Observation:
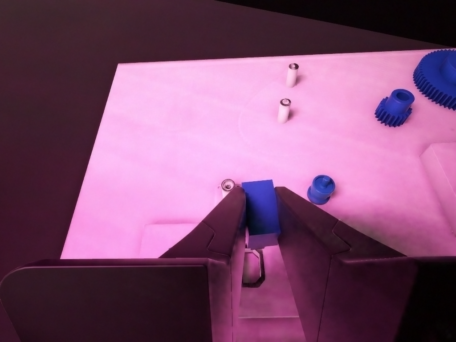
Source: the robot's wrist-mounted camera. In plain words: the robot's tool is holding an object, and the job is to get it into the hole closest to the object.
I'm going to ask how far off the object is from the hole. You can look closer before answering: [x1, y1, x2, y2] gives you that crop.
[200, 180, 320, 300]
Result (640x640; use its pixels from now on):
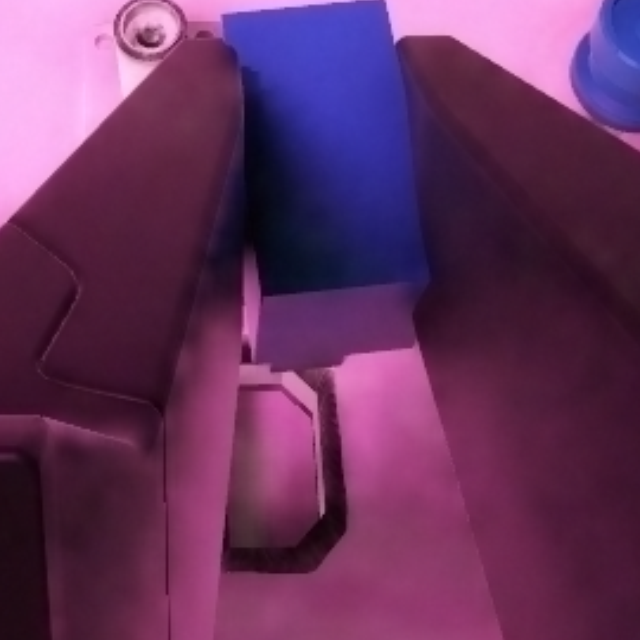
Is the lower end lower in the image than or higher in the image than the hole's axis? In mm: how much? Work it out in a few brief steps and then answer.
Lower end at (302, 269), hole at (273, 451)
Gap along the axis ≈ 33.8 mm
Pushed straight in, it lands at (287, 378)
Its miss has a component of 73.3 px toward the top of the picture
Scale that way ≈ 9.95 px/mm
Offset = 73.3 / 9.95 = 7.4 mm
Answer: 7.4 mm higher
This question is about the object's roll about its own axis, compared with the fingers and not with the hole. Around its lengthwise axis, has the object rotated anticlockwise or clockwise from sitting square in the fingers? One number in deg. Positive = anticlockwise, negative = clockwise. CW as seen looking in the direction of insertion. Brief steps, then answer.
Across its lower end, its midline runs from (255, 274) to (349, 264)
Square in the fingers, that would run from (255, 270) to (349, 269)
So it's rolled about 6° anticlockwise
Answer: +6
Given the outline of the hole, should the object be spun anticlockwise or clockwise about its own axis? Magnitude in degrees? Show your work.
Across its lower end, its midline runs from (255, 274) to (349, 264)
Matched to the hole, that would run from (255, 270) to (349, 268)
So it's rolled about 5° anticlockwise
Answer: 5° clockwise
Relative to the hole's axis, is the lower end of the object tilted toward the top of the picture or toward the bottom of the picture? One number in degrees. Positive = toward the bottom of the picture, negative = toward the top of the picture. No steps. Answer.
0
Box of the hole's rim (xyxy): [222, 361, 324, 547]
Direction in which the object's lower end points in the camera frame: [0.03, 0.52, 0.85]
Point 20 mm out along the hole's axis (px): (280, 400)
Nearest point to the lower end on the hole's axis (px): (285, 357)
